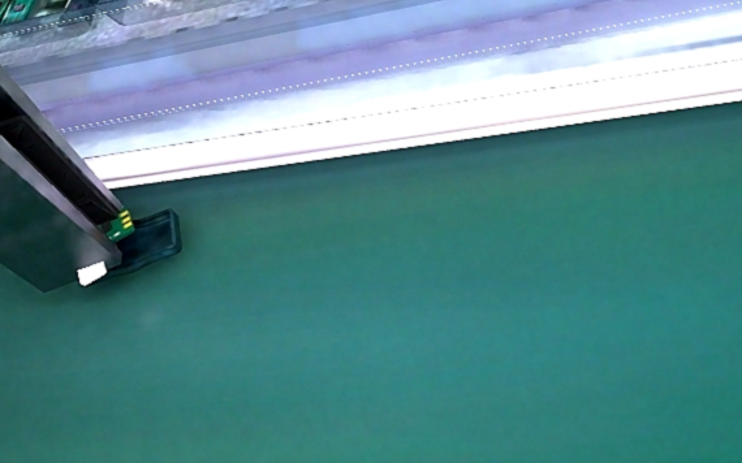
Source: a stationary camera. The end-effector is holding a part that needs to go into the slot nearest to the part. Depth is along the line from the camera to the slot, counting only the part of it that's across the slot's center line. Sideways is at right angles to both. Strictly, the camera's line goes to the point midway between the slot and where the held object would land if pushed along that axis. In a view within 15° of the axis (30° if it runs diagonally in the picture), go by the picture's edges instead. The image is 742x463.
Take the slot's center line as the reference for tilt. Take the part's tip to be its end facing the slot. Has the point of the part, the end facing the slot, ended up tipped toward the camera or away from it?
Toward the camera

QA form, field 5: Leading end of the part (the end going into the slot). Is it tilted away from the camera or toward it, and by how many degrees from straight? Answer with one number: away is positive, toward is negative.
-6°

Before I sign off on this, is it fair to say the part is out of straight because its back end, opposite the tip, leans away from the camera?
Yes

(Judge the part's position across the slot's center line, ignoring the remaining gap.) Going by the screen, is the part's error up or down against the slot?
The error is down on the screen.

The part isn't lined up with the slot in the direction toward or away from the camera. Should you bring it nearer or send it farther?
Nearer

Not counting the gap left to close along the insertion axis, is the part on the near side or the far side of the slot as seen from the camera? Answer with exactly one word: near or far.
far

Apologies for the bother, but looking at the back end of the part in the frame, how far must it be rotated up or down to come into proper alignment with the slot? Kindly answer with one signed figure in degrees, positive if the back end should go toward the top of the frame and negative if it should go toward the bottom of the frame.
-5°

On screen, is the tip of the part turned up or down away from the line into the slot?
down
